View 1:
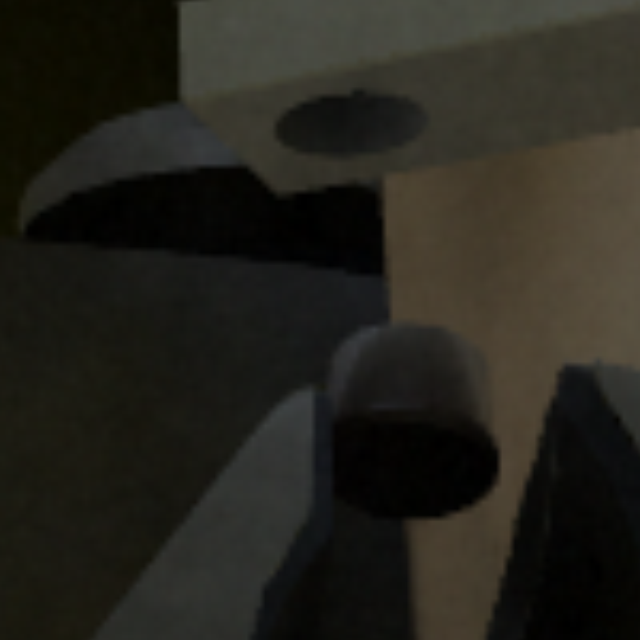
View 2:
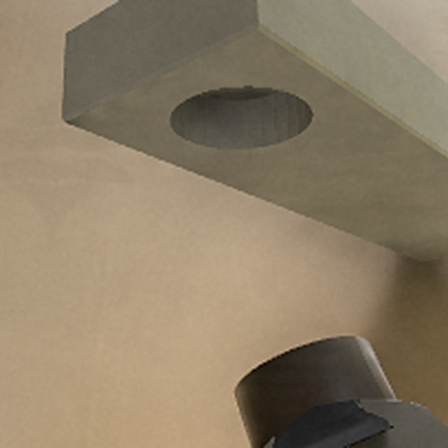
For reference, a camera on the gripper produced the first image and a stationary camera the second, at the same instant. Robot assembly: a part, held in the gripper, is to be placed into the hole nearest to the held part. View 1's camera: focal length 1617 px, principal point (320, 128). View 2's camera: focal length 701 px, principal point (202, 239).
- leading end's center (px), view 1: (410, 372)
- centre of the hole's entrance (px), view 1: (351, 126)
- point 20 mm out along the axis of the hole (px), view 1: (366, 312)
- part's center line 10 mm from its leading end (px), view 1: (406, 463)
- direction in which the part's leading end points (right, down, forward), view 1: [0.07, -0.70, 0.71]
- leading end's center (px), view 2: (302, 370)
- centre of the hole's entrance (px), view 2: (240, 121)
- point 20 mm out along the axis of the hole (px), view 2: (246, 297)
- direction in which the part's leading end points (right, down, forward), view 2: [-0.29, -0.81, 0.50]
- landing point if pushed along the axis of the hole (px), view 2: (289, 125)
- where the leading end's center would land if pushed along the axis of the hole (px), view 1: (385, 105)

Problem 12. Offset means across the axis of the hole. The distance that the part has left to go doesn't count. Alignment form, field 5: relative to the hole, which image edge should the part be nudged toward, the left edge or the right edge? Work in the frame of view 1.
Left edge

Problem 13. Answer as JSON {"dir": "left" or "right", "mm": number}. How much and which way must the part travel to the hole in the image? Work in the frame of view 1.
{"dir": "left", "mm": 3.7}

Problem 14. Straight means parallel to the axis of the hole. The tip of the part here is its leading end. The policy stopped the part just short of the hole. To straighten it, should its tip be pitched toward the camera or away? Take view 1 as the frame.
Its tip should be pitched toward the camera.

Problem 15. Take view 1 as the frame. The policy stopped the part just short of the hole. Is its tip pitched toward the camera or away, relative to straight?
Its tip is pitched away from the camera.

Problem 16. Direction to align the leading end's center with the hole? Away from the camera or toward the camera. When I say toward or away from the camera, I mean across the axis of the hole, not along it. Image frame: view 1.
away

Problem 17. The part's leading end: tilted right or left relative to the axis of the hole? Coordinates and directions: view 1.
right

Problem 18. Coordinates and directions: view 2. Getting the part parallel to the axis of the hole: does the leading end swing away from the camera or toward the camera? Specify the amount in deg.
toward, 14°

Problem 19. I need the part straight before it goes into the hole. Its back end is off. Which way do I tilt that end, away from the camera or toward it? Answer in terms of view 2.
Away from the camera.

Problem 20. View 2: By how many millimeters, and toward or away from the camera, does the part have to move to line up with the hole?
1.9 mm toward the camera.
